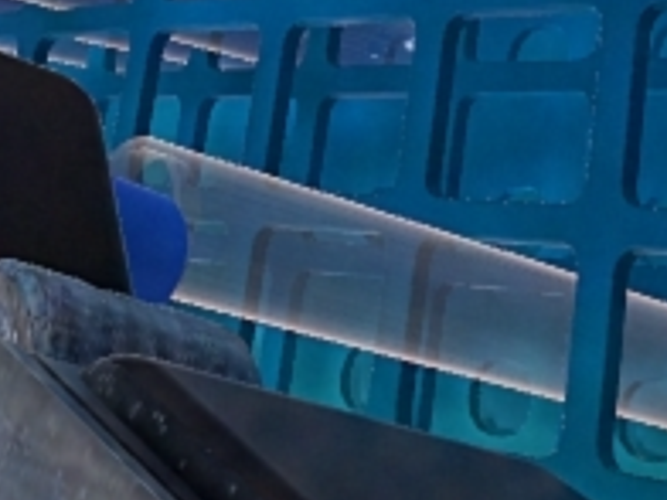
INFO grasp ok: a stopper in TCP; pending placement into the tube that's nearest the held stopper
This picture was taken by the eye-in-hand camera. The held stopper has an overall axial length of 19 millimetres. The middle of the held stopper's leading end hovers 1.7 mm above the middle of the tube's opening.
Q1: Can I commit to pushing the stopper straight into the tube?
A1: Not yet. Swing the stopper's tail end 4 deg down in the image and 10 deg toward the camera, pivoting on its leading end. Shift the stopper 3 mm up in the image and 6 mm away from the camera. Then push it straight in.
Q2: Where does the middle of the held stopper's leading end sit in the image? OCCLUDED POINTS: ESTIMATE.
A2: (155, 262)
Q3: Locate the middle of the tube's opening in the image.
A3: (131, 209)
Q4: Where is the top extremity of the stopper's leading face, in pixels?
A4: (175, 199)
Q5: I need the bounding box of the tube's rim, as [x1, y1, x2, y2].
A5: [91, 149, 173, 272]
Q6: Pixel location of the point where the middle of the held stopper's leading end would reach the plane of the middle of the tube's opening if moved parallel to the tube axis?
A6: (171, 267)
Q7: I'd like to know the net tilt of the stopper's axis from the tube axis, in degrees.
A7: 11 deg
